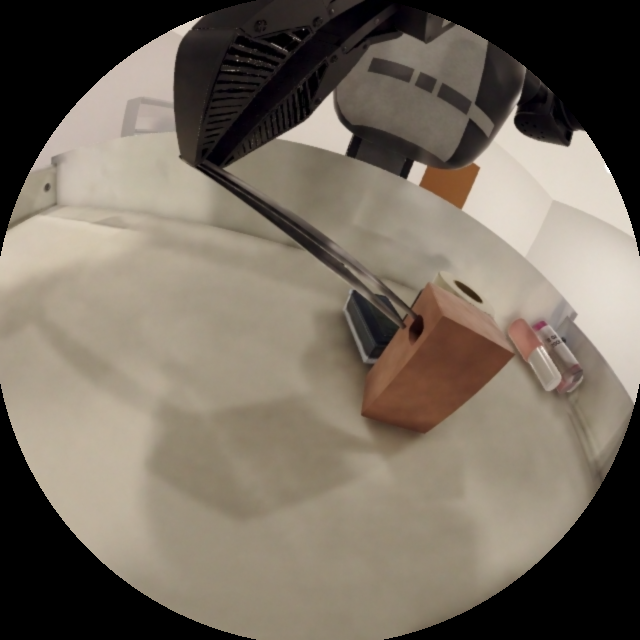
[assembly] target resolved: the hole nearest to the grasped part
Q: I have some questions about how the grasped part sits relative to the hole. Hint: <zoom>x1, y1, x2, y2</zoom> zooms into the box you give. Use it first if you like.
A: <zoom>290, 230, 440, 380</zoom>
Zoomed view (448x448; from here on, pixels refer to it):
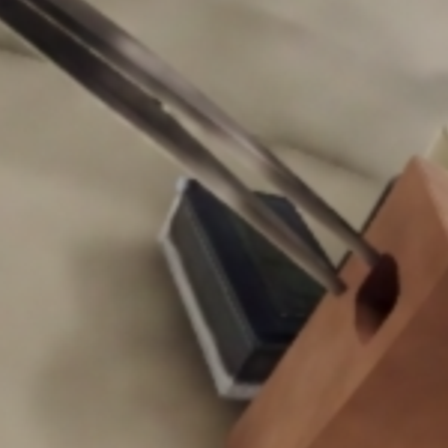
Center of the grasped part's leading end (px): [359, 277]
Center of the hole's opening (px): [375, 297]
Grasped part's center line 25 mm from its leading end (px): [202, 138]
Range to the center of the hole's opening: 8.2 cm
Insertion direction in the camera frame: [0.93, 0.37, -0.01]
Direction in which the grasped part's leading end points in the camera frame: [0.78, 0.63, 0.06]
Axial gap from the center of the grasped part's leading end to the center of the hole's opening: 2.5 mm
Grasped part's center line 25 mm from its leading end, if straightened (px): [167, 195]
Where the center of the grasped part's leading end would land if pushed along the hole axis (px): [377, 285]
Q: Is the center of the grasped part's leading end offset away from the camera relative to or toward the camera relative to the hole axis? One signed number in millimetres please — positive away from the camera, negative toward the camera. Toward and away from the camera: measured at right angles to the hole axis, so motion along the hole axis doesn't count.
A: 1.0
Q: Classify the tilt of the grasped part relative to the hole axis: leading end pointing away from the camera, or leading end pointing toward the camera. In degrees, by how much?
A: 2° away
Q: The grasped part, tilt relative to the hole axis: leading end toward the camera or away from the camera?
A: Away
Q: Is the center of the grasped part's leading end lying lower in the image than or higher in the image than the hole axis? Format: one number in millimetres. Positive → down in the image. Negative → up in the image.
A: -1.4
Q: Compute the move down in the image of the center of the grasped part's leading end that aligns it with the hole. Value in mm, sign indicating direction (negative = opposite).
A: 1.4
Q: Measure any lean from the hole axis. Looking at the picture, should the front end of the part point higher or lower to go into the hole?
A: higher
